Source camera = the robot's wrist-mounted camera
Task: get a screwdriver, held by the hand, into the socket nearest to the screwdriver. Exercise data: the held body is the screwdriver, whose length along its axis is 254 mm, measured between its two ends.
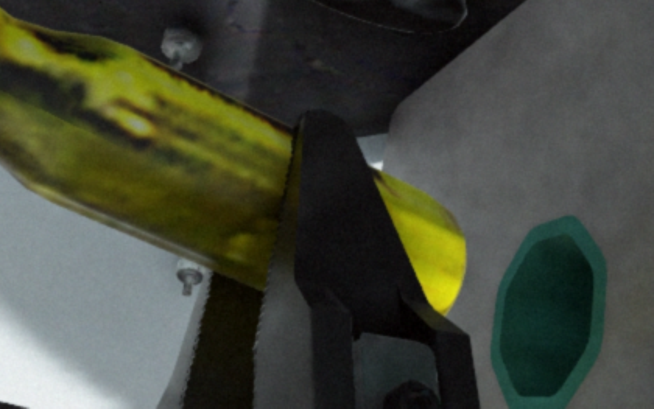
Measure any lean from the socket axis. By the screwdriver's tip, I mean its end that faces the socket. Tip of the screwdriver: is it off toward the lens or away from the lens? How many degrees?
Away from the lens, 8°

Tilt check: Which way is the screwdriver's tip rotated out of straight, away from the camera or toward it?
The tip is rotated 8° away from the camera.

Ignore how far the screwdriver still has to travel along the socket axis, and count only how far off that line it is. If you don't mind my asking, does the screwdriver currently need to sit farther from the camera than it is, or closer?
farther

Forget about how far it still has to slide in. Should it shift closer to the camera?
No

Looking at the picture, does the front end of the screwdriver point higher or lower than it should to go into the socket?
lower

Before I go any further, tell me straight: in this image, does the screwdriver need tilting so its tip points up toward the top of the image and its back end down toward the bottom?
Yes
